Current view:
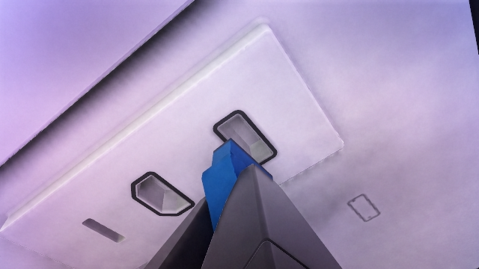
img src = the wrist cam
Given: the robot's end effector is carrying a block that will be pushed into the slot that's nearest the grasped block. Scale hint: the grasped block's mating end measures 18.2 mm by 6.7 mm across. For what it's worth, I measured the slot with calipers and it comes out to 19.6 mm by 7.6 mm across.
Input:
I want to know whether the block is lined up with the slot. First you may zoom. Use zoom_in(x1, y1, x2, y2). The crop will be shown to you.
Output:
zoom_in(190, 100, 310, 220)
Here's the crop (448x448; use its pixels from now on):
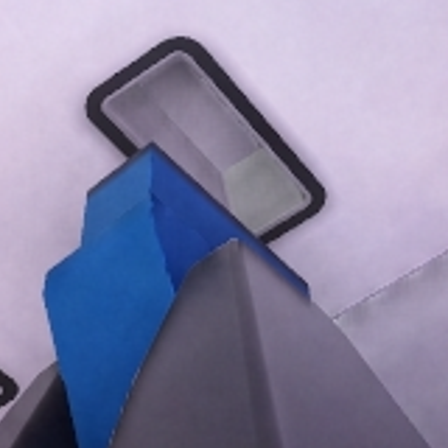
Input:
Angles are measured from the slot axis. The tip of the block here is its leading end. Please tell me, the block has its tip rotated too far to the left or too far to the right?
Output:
Too far to the right.
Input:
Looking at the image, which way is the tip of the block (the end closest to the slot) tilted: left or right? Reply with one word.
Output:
right
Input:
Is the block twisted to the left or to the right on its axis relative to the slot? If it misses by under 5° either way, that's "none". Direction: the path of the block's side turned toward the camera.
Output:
Left
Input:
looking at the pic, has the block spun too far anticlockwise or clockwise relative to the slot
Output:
anticlockwise
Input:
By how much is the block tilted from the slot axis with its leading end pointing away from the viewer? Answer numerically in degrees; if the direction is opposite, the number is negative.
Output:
4.2
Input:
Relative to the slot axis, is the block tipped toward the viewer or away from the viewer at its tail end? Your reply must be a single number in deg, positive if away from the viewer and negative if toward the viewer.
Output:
-4.2
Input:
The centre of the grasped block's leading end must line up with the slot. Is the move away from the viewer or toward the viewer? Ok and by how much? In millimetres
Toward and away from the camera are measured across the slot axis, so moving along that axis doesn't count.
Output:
0.2 mm toward
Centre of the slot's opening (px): (211, 155)
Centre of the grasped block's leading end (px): (201, 239)
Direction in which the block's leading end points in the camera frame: [0.00, -0.53, 0.85]
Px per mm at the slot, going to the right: 11.8
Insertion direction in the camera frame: [-0.12, -0.56, 0.82]
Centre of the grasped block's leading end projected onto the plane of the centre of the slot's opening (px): (185, 162)
